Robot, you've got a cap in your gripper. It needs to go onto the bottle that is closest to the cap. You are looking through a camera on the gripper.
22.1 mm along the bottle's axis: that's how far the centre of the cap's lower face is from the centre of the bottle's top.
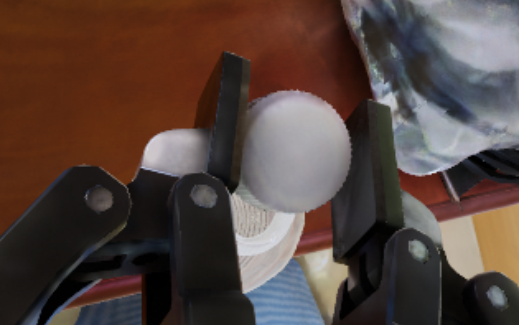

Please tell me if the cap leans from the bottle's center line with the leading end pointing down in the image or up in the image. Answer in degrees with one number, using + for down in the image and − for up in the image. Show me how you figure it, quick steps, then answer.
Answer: Leading end at (276, 153)
10 mm back along its center line: (288, 152)
If it were straight, that would be at (288, 148)
The difference has a component of 3.9 px down in the image
At about 4.12 px/mm, that's 3.9 / 4.12 = 0.9 mm
Its rear end leans asin(0.9 / 10) = 5° that way, so its leading end points up in the image
So: -5
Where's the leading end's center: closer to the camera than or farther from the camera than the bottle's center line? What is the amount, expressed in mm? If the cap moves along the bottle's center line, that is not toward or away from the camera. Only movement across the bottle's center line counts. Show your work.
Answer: Leading end at (276, 153), bottle at (256, 200)
Gap along the axis ≈ 22.1 mm
Pushed straight on, it lands at (255, 164)
Its miss has a component of 12.7 px farther from the camera
Scale that way ≈ 3.33 px/mm
Offset = 12.7 / 3.33 = 3.8 mm
So: 3.8 mm farther
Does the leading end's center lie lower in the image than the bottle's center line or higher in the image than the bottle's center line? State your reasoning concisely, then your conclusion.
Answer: Leading end at (276, 153), bottle at (256, 200)
Gap along the axis ≈ 22.1 mm
Pushed straight on, it lands at (255, 164)
Its miss has a component of 34.1 px up in the image
Scale that way ≈ 3.45 px/mm
Offset = 34.1 / 3.45 = 9.9 mm
So: higher
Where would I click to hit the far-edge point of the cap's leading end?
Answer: (328, 134)
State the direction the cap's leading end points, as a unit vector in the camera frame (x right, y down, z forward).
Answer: [-0.29, 0.08, 0.95]
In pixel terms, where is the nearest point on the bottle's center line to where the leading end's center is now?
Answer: (277, 194)
